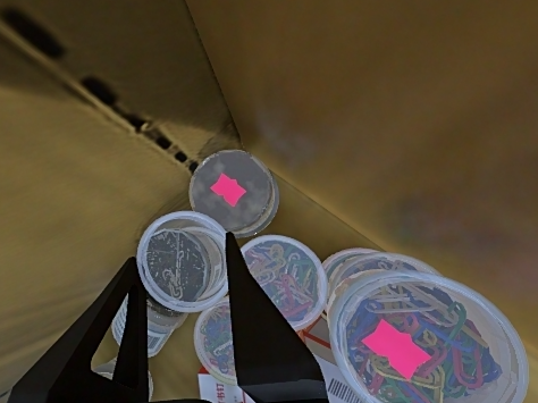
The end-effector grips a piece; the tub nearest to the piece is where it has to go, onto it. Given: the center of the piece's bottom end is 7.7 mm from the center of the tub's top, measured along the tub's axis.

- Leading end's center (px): (187, 259)
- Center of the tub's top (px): (168, 268)
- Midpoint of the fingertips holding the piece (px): (182, 250)
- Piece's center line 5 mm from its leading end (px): (184, 261)
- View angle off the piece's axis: 21 degrees
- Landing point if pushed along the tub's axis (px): (191, 258)
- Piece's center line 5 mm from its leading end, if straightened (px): (184, 259)
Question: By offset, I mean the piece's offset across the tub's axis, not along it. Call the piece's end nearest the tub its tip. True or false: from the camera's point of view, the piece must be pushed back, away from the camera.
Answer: True
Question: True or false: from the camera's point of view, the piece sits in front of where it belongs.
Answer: True
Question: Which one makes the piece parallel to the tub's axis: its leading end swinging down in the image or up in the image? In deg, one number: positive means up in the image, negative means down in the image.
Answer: -10
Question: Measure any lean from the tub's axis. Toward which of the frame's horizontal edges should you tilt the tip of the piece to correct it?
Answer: Toward the bottom edge
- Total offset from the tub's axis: 16.2 mm
